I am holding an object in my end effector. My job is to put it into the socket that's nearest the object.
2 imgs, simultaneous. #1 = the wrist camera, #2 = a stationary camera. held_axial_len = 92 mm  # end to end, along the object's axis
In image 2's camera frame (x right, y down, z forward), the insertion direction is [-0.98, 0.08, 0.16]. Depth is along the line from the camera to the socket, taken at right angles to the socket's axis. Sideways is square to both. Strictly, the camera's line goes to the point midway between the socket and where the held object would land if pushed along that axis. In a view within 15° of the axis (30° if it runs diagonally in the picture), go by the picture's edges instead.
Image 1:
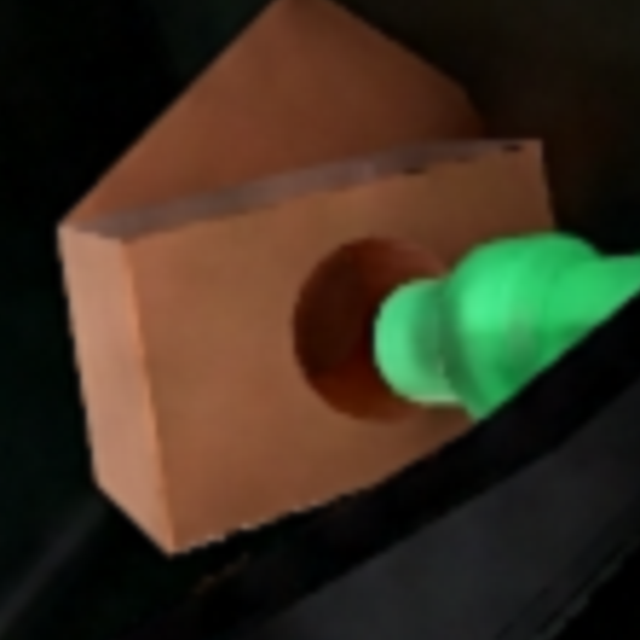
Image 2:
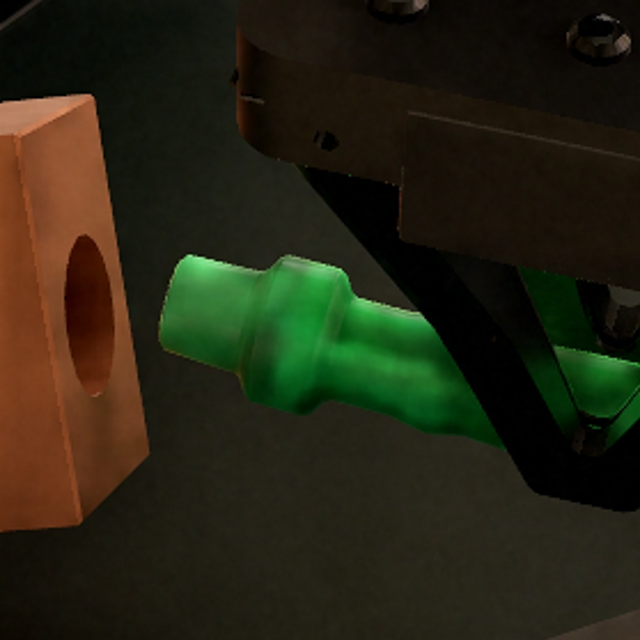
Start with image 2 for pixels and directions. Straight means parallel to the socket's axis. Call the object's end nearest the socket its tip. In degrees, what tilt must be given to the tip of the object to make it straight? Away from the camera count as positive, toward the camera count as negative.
+7°
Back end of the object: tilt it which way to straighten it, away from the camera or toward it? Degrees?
Toward the camera, 7°
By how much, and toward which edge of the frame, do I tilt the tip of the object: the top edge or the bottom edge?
20° toward the bottom edge
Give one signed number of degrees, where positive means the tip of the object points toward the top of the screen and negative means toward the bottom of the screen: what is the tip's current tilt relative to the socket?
20
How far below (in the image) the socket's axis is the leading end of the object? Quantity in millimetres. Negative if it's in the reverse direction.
-0.9
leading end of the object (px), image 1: (416, 342)
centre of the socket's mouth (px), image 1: (383, 328)
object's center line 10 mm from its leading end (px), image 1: (489, 339)
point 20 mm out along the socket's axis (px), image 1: (465, 352)
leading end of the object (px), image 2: (171, 301)
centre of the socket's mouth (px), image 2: (90, 315)
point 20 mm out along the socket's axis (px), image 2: (243, 302)
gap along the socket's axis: 10.8 mm
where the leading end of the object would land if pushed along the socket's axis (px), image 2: (89, 308)
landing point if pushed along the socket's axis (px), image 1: (375, 330)
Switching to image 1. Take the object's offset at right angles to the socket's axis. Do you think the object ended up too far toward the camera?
Yes
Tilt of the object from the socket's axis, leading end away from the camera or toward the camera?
toward
